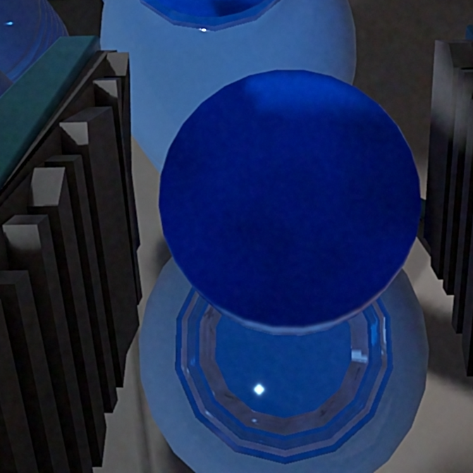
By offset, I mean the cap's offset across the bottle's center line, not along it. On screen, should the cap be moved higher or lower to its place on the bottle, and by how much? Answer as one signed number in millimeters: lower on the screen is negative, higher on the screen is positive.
-15.2 mm

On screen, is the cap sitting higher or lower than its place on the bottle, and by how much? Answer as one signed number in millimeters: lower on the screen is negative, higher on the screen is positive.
+15.2 mm

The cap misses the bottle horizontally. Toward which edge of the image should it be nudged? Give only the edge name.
left
